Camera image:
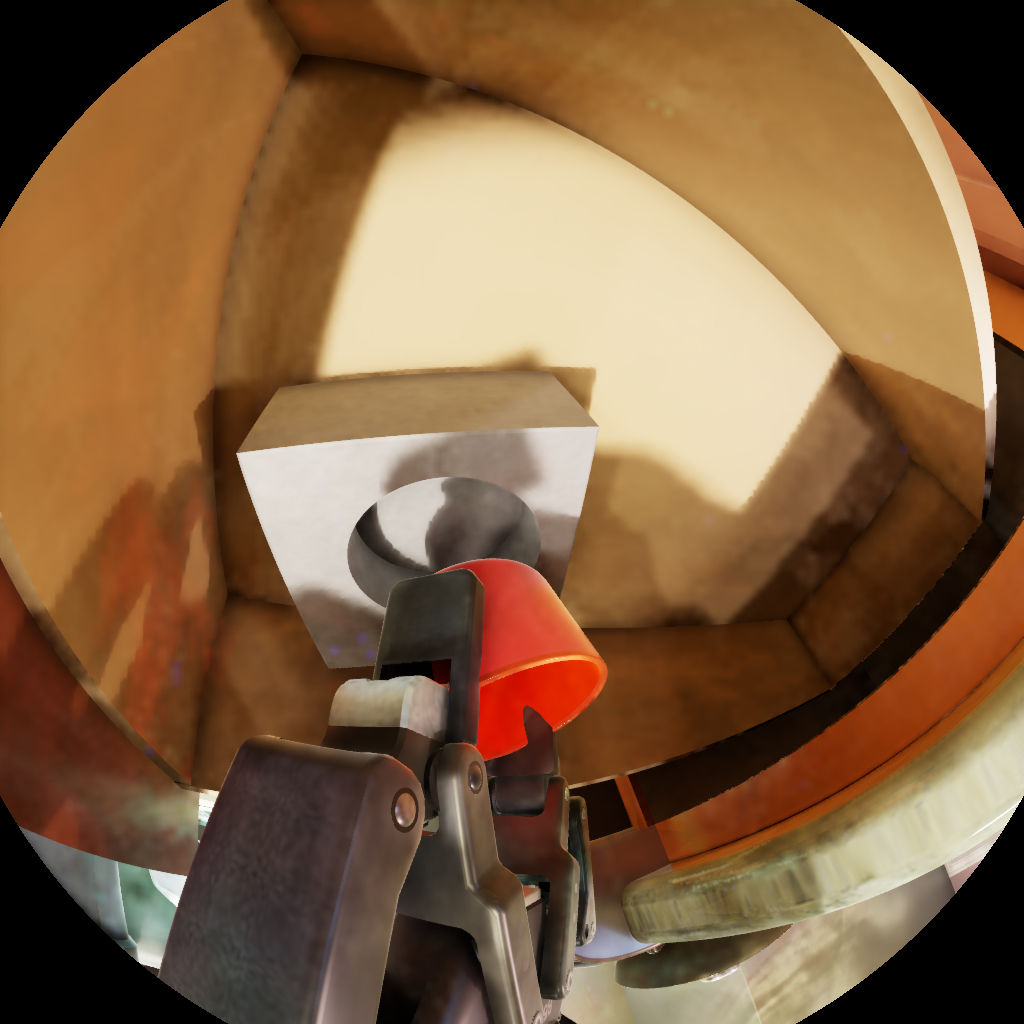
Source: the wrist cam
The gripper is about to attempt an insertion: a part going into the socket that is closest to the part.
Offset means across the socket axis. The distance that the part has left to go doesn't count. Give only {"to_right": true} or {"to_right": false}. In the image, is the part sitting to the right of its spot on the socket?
{"to_right": true}

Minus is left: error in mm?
3 mm

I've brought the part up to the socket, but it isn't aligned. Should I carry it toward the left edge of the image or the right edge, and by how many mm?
The left edge, 3 mm

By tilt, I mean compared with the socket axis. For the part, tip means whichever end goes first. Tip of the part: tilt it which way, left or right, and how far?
9° to the right

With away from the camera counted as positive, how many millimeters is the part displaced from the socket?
16 mm

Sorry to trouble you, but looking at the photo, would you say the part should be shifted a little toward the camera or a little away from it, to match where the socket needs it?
toward
